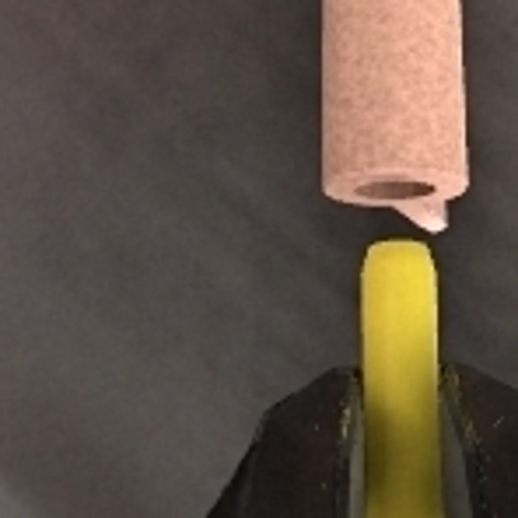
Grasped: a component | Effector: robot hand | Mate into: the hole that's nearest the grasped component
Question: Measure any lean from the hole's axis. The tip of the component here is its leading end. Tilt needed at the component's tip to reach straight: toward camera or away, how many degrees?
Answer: Toward, 5°
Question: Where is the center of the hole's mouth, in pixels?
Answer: (395, 190)
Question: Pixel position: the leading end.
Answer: (398, 247)
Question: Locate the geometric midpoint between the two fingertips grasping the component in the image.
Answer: (400, 381)
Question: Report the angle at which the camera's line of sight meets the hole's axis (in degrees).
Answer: 77°
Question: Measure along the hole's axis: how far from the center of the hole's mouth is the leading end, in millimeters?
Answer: 6 mm
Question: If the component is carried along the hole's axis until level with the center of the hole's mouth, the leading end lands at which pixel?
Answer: (397, 195)
